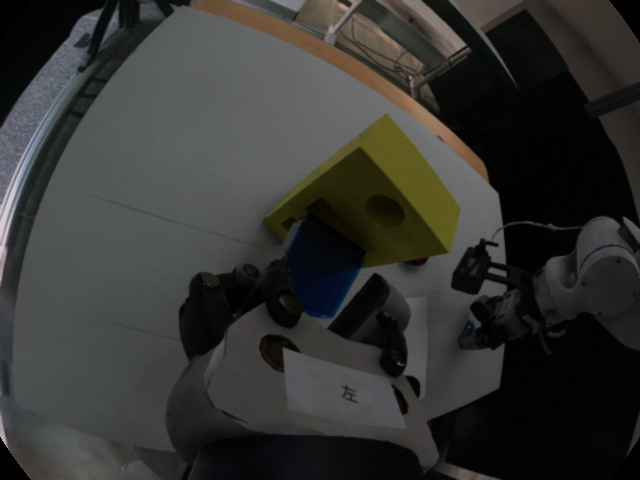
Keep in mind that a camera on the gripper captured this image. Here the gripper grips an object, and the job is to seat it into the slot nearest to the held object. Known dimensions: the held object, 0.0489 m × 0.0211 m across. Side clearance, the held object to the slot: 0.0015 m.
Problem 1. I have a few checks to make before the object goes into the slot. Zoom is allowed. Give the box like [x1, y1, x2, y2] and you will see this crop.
[230, 120, 440, 330]
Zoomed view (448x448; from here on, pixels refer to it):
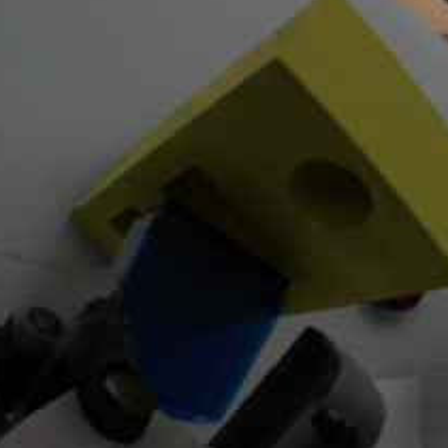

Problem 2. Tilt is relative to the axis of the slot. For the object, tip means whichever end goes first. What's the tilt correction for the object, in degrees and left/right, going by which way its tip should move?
5° right

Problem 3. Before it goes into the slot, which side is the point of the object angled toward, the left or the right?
It's angled toward the left.

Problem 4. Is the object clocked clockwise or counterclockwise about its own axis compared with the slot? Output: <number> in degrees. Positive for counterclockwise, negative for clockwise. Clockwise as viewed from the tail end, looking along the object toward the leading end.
2

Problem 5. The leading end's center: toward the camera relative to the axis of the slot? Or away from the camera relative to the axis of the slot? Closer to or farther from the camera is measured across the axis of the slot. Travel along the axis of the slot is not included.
toward

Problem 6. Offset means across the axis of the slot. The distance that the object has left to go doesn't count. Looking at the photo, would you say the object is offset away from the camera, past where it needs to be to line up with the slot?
No

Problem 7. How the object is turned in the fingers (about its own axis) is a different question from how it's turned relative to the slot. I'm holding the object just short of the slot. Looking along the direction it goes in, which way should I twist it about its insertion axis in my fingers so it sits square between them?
Counterclockwise

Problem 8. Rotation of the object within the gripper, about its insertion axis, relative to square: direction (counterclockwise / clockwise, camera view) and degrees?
clockwise, 8°

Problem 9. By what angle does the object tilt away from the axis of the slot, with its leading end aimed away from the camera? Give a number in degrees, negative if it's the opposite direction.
-12

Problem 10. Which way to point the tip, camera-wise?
Away from the camera.

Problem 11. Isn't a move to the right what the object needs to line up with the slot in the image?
Yes

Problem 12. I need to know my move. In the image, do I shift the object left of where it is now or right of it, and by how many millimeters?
Right of it, 2.0 mm

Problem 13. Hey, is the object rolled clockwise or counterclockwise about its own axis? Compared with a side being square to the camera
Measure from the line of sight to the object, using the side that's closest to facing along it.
clockwise
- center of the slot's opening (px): (233, 233)
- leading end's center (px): (221, 241)
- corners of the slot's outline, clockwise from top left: (157, 188), (195, 164), (311, 279), (264, 290)
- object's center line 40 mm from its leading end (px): (161, 357)
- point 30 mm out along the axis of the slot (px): (186, 307)
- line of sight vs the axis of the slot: 58 degrees
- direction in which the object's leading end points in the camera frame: [0.45, -0.85, 0.28]
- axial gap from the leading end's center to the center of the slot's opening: 6.7 mm
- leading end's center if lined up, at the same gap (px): (224, 248)
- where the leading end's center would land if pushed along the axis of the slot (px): (231, 225)
